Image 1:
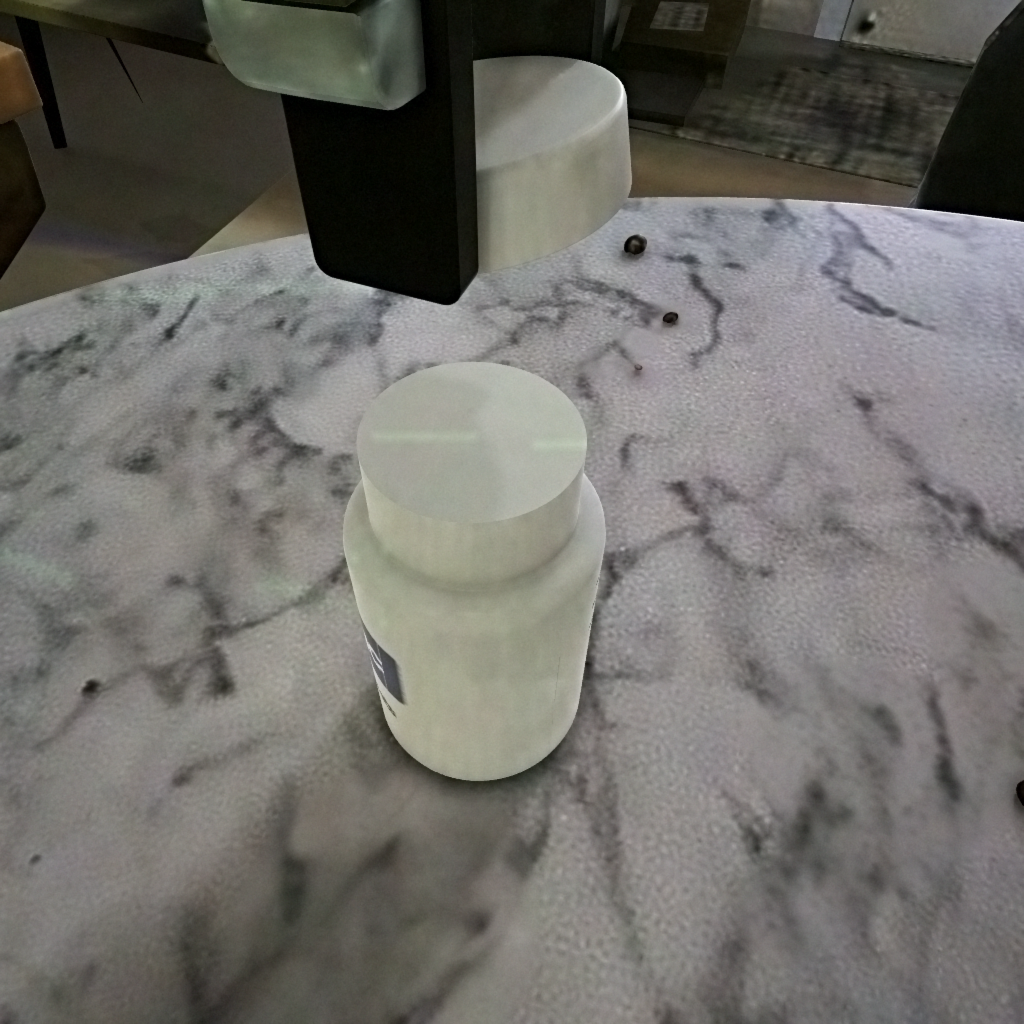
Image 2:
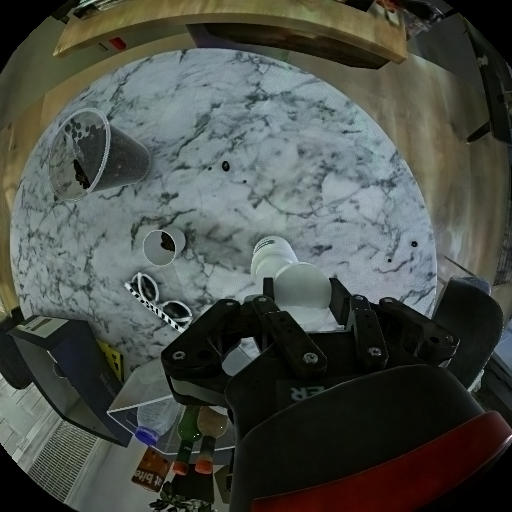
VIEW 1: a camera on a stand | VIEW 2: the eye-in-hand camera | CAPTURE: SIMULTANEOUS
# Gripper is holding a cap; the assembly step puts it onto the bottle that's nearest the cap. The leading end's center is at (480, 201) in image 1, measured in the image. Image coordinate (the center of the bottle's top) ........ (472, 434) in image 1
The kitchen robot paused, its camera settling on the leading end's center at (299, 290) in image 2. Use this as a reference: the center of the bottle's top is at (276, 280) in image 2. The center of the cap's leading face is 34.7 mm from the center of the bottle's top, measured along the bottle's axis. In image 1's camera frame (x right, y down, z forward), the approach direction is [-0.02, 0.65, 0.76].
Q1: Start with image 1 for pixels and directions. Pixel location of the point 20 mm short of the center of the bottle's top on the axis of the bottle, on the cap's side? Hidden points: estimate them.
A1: (470, 341)
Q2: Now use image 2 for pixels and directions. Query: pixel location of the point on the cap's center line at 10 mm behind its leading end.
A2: (301, 294)
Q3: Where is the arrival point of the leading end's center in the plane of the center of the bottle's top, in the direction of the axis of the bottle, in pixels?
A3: (293, 275)
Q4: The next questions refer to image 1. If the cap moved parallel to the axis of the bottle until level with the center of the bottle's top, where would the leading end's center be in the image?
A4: (483, 375)
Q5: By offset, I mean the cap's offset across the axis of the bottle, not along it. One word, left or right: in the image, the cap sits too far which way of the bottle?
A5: right
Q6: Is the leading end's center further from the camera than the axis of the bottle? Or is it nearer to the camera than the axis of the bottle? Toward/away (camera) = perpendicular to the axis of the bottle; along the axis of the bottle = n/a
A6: Further
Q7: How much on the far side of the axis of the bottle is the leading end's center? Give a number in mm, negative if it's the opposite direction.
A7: 16
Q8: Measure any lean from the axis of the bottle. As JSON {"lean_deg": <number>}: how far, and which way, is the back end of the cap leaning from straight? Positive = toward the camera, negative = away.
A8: {"lean_deg": -4.2}
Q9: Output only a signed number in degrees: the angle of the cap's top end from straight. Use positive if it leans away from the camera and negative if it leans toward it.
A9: 4.2
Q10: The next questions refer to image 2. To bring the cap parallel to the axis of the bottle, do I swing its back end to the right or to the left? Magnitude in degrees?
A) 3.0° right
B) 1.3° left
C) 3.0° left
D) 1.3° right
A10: C
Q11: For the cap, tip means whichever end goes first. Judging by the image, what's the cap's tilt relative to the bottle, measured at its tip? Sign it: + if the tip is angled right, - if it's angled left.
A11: -3.0°
